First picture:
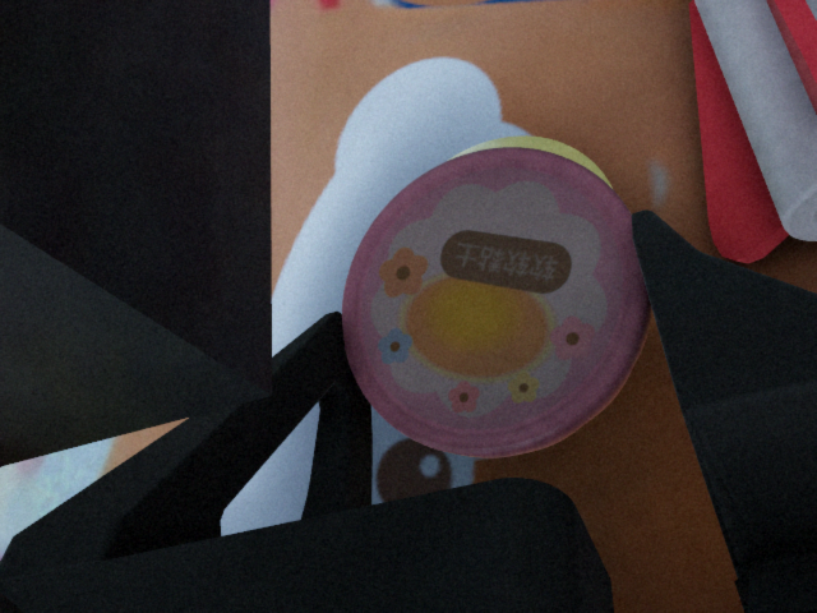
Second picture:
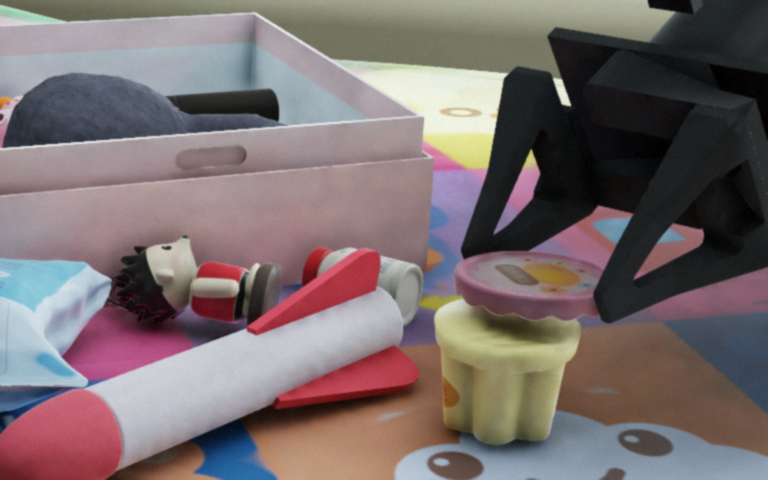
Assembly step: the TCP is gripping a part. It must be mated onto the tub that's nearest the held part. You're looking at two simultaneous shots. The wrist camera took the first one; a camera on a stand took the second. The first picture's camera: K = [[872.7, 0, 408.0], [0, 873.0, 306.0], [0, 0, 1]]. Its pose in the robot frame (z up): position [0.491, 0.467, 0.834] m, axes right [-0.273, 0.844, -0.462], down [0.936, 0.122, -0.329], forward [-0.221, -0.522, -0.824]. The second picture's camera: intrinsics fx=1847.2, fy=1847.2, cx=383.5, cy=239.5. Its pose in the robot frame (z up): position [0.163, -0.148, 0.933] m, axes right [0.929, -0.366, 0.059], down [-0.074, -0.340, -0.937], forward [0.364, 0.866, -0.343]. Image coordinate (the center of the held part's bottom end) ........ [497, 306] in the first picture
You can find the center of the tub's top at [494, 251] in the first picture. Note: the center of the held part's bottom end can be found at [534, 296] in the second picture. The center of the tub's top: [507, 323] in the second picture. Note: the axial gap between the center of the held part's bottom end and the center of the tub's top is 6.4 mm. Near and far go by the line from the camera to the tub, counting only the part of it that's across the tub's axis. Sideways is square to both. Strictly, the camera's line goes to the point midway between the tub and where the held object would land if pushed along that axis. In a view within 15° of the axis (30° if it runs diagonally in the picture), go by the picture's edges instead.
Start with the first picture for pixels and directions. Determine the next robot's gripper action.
Swing the part's top 3.8° away from the viewer, pivoting on its lower end. Move the part 7.3 mm toward the top of the picture and 12.9 mm away from the viewer. Then slide it straight on.
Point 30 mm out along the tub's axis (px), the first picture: [428, 184]
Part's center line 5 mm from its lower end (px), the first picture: [488, 297]
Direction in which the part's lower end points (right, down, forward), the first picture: [0.41, 0.30, 0.86]
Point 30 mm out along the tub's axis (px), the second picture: [514, 243]
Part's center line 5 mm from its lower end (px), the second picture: [535, 282]
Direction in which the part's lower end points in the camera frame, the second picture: [-0.05, 0.96, 0.28]
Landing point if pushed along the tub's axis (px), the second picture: [532, 312]
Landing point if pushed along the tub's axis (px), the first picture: [510, 316]
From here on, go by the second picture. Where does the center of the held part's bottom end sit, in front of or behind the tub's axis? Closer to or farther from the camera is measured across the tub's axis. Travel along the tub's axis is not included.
Behind
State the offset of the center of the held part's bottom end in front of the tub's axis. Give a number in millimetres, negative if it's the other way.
-12.2
